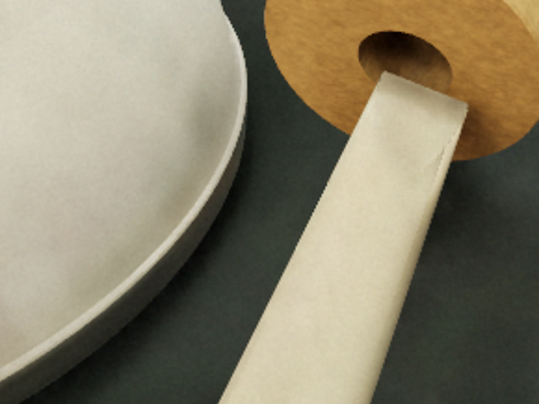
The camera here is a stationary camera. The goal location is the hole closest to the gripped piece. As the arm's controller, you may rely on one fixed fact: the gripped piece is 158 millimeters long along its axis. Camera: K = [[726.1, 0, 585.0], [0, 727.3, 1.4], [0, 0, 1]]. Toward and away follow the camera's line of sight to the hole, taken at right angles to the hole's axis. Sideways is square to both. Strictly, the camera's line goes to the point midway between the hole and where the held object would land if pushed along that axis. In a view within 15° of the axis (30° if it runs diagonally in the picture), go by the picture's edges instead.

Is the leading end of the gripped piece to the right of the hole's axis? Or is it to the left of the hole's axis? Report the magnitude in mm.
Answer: 4 mm right

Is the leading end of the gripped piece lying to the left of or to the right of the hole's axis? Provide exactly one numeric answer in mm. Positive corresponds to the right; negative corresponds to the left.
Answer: +4
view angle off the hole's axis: 48 deg
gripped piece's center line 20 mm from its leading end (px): [387, 184]

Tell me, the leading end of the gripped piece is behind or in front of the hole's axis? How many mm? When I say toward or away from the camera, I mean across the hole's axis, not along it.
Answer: 3 mm behind

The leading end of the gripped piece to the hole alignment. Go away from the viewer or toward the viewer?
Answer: toward

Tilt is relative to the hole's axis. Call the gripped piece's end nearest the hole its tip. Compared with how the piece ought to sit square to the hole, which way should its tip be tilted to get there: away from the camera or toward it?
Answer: Toward it
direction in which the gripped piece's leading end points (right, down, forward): [0.03, -0.43, 0.90]
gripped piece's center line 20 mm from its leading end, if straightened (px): [372, 207]
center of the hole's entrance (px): [405, 65]
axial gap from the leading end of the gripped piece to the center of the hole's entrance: 1 mm
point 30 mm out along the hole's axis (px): [312, 247]
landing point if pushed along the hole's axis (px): [427, 88]
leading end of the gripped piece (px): [424, 93]
